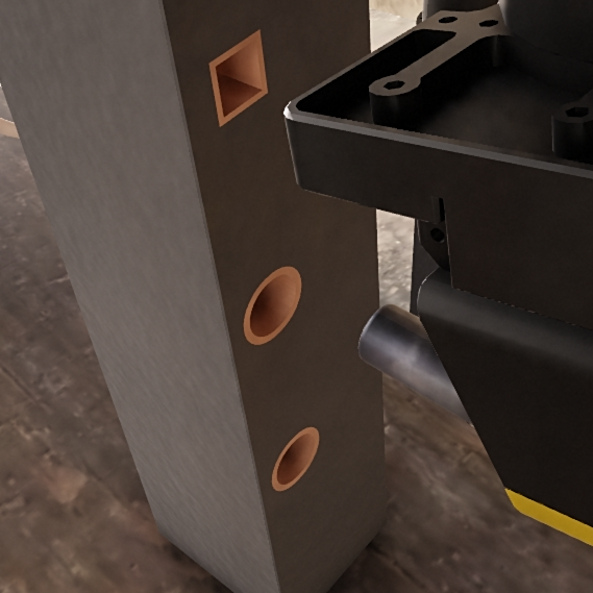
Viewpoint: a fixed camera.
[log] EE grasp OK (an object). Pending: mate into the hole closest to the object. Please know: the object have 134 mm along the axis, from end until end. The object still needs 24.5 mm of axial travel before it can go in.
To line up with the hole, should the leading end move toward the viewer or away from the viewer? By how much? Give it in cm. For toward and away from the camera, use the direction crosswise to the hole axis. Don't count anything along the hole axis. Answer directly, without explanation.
Toward, 0.18 cm
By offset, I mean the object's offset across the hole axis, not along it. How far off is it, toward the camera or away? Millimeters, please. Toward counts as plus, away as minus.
-1.8 mm
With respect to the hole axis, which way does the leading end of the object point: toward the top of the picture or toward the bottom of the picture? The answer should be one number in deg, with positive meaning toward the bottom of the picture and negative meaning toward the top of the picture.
0
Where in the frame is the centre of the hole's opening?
(273, 305)
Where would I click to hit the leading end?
(375, 331)
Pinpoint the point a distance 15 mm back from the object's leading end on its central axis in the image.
(434, 362)
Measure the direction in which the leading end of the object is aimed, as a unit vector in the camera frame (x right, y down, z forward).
[-0.75, -0.42, 0.52]
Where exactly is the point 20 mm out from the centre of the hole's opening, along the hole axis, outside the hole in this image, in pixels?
(342, 344)
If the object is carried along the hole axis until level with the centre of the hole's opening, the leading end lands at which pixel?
(289, 284)
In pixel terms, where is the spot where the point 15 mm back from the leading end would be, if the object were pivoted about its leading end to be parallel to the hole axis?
(434, 362)
